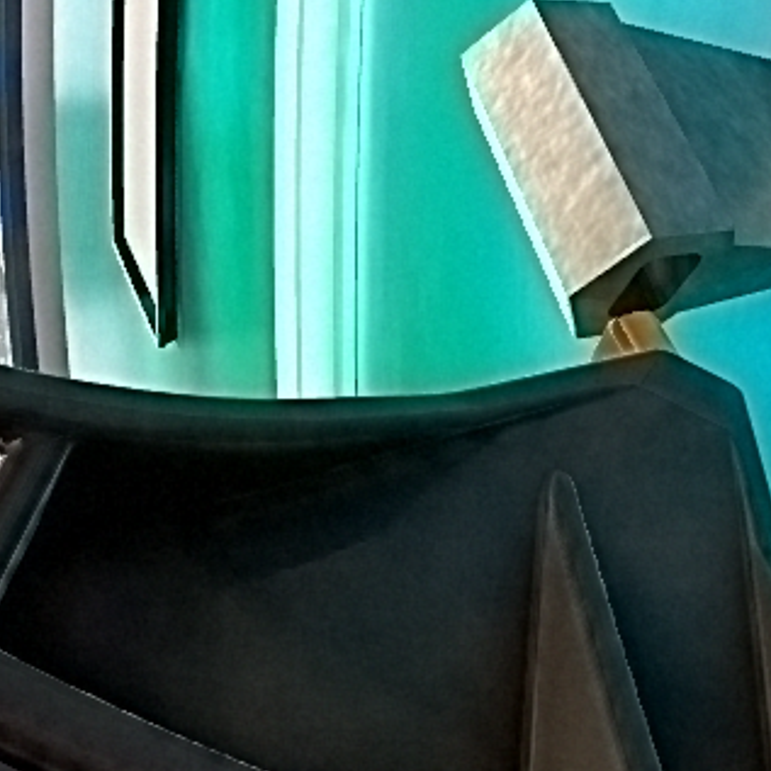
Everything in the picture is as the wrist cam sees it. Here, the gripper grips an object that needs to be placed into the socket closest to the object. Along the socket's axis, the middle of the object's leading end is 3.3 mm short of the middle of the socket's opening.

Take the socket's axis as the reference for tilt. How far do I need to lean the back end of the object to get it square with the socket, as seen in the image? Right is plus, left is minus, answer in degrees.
-6°

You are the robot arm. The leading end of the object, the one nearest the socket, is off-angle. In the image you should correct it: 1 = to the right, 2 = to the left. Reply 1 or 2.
1

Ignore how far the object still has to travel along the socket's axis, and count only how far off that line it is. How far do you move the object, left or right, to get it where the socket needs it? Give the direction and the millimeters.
6.4 mm right

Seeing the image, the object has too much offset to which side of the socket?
The left

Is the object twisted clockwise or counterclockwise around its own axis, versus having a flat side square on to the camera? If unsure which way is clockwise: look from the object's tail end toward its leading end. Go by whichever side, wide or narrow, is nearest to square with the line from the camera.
Clockwise

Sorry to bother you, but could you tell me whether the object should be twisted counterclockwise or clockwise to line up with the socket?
Clockwise

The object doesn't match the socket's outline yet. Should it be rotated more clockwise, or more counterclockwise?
It should be rotated more clockwise.

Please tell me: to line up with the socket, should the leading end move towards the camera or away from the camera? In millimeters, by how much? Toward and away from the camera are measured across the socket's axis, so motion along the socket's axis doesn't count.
0.0 mm

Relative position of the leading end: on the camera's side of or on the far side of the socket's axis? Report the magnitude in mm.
0.0 mm
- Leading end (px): (616, 332)
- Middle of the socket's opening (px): (654, 286)
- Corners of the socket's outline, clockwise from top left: (647, 258), (708, 251), (660, 311), (601, 319)
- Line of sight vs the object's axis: 66°
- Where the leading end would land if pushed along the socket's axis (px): (606, 309)
